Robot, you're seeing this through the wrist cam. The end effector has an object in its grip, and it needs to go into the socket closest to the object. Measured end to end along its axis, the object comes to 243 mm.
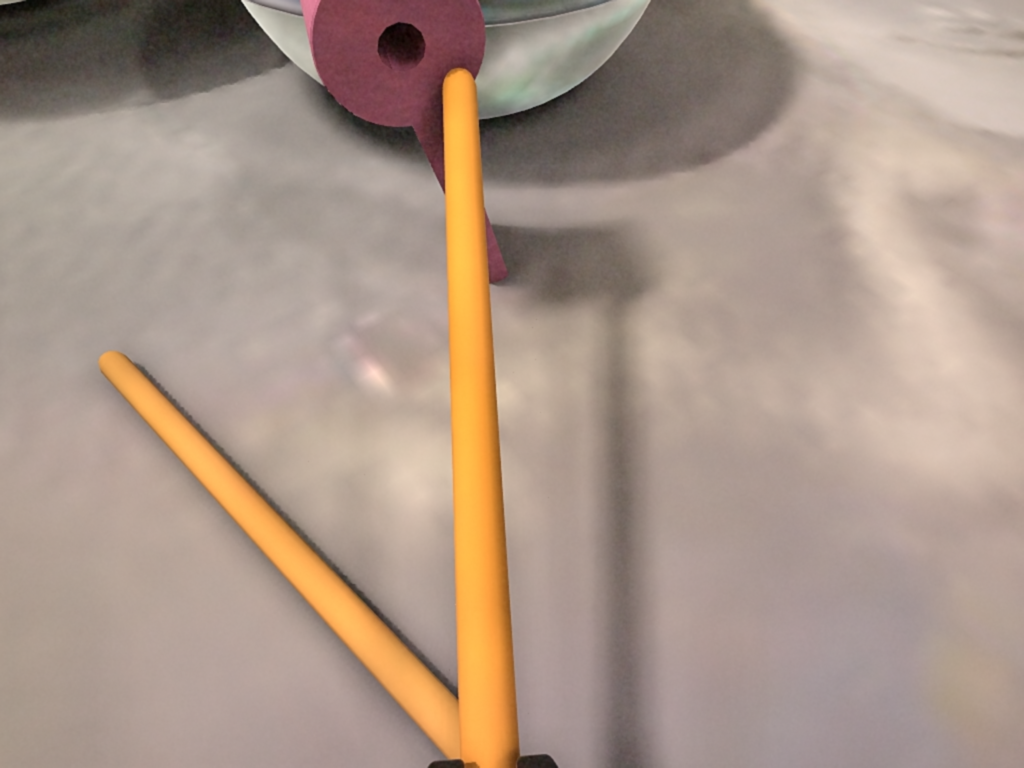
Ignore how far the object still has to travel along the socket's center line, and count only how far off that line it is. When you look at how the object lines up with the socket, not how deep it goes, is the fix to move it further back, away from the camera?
No
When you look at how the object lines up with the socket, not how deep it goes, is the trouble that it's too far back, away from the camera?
Yes
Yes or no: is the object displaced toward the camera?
No
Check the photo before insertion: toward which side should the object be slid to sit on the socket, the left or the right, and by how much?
The left, 8 mm
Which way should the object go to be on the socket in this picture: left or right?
left
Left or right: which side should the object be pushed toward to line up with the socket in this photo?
left
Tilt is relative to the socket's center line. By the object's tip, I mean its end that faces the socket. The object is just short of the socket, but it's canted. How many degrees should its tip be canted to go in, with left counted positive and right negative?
+15°
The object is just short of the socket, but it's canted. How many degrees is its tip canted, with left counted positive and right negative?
-15°
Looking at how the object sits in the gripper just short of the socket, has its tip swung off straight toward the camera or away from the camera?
Its tip has swung 9° toward the camera.
